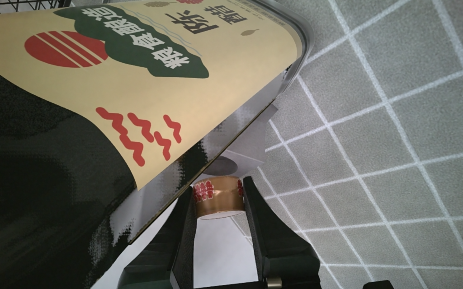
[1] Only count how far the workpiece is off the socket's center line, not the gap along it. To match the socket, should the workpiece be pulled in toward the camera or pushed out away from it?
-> Pulled in

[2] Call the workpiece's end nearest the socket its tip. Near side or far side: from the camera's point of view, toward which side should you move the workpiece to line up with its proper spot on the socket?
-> Near side

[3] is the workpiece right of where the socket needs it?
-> yes

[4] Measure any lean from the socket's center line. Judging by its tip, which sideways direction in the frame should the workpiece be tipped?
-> Right

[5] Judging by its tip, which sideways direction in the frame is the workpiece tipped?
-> Left

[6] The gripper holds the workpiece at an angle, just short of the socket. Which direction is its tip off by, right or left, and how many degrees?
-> Left, 14.6 degrees

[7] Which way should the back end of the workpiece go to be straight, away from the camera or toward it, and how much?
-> Toward the camera, 5.5 degrees.
